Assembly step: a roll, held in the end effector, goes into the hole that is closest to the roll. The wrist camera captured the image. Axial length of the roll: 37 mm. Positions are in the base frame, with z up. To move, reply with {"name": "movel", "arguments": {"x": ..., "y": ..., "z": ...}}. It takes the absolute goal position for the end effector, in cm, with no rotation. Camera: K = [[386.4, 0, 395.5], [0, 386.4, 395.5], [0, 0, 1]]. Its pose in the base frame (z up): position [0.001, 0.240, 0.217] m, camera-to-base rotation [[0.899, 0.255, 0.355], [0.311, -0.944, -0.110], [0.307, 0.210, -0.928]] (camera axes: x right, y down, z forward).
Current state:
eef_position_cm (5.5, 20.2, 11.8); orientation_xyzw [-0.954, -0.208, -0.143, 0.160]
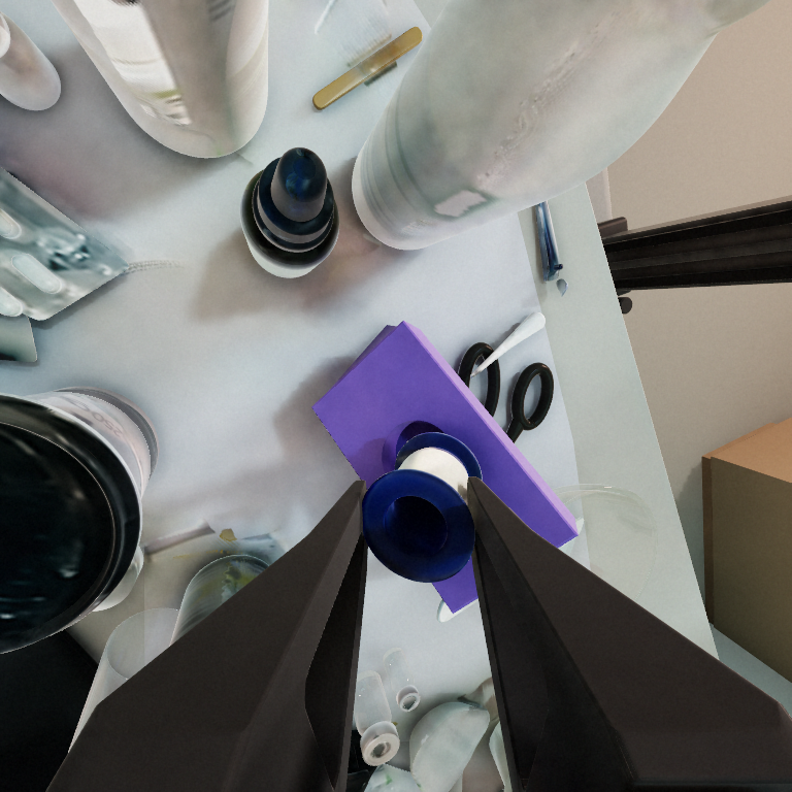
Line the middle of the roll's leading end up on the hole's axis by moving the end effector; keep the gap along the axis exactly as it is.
{"name": "movel", "arguments": {"x": 4.6, "y": 20.1, "z": 11.0}}
